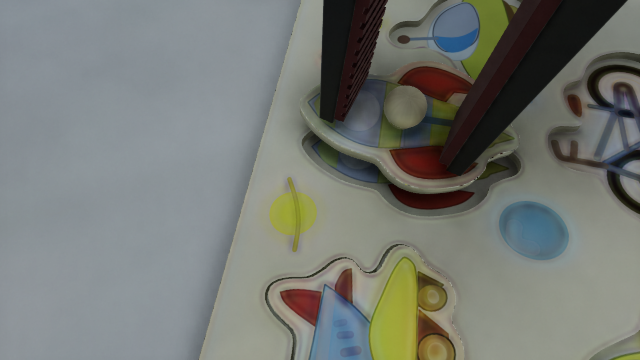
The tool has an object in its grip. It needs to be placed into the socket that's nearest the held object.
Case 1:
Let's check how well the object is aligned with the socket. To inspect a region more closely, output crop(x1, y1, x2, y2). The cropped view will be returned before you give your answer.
crop(280, 0, 640, 360)
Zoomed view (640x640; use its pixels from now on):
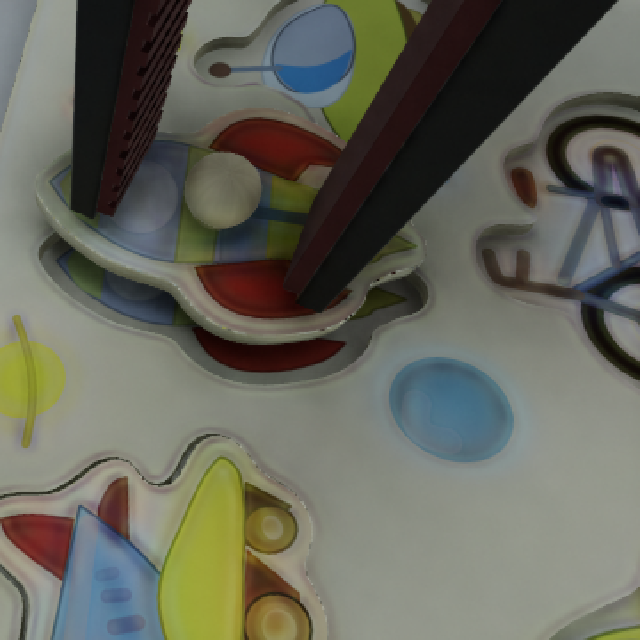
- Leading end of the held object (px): (227, 221)
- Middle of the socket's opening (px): (229, 266)
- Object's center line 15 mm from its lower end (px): (246, 178)
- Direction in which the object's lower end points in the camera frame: [-0.01, 0.35, 0.94]
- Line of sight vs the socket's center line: 35 degrees
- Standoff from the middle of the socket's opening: 6.3 mm
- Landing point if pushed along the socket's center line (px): (224, 241)
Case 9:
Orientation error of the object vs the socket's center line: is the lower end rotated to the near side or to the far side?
Far side
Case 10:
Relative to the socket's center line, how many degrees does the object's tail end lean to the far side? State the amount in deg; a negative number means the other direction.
-9
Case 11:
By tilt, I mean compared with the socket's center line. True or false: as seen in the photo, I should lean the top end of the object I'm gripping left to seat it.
True
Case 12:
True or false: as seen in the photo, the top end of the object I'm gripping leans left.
False
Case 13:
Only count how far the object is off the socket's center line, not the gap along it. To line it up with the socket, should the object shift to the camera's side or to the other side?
the camera's side
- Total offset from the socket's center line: 5.9 mm
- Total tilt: 11 degrees
